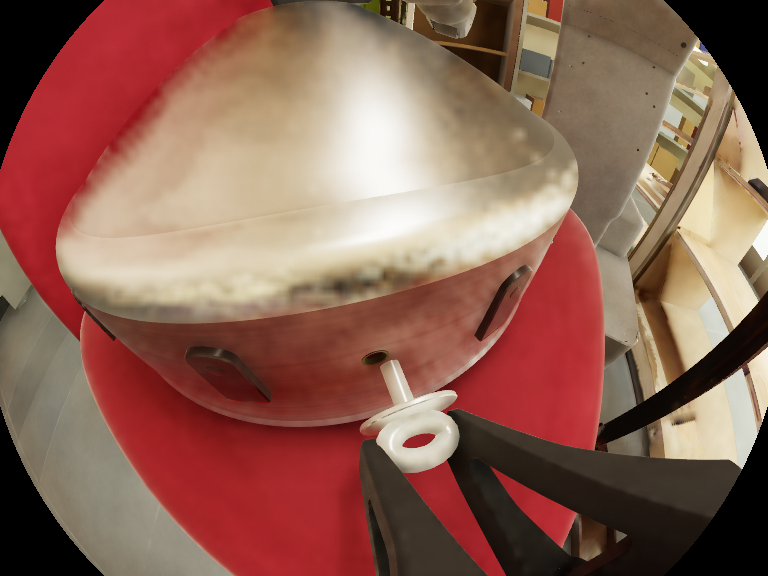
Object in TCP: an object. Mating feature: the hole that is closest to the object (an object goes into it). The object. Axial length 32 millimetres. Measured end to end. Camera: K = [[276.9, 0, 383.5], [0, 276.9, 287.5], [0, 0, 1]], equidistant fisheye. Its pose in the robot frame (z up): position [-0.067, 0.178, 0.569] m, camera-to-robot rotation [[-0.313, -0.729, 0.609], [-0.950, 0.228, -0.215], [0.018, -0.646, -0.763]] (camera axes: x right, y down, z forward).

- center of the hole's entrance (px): [375, 358]
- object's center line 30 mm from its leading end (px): [429, 463]
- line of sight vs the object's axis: 68 deg
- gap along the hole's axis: 1 mm
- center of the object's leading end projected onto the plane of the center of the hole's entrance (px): [387, 360]
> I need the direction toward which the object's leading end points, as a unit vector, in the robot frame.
[1.00, 0.01, 0.01]
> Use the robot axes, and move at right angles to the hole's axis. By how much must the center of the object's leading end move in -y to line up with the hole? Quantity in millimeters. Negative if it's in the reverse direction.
-4
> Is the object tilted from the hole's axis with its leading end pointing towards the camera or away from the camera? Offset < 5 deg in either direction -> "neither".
neither
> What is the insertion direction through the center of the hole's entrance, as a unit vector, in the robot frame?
[1.00, 0.00, 0.00]
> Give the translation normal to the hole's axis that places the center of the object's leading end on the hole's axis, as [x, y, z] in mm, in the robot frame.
[0.0, 3.6, 3.3]
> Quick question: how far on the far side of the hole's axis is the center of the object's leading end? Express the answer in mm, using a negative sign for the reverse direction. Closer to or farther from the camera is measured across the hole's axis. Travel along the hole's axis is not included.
4
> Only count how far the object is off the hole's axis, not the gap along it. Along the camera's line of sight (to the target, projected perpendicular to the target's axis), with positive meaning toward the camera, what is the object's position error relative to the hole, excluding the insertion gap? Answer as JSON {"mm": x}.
{"mm": -4}
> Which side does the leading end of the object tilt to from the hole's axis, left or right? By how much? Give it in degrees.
left, 1 deg
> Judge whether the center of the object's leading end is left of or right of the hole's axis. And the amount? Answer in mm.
right, 3 mm
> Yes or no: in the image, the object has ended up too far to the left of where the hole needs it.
No
